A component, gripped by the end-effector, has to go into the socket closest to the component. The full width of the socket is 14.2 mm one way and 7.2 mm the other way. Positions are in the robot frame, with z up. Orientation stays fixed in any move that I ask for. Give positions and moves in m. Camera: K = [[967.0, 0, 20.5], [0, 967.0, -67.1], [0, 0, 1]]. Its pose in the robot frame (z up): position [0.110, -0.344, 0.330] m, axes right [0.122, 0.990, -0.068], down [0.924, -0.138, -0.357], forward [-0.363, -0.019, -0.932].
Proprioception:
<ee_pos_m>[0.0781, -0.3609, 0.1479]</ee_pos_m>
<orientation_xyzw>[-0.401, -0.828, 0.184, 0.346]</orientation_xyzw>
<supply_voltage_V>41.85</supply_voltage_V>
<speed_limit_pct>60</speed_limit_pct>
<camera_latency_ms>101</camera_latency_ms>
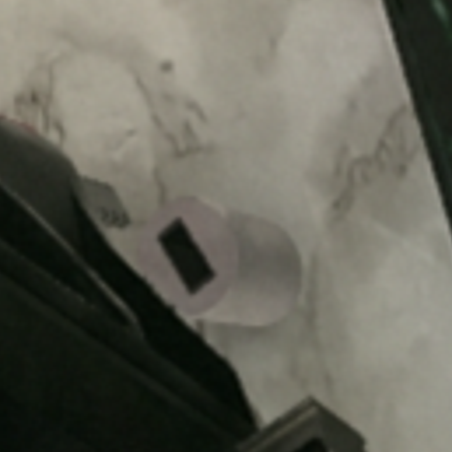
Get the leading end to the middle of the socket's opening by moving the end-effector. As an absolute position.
[0.0882, -0.3469, 0.1188]
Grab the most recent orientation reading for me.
[-0.401, -0.828, 0.184, 0.346]
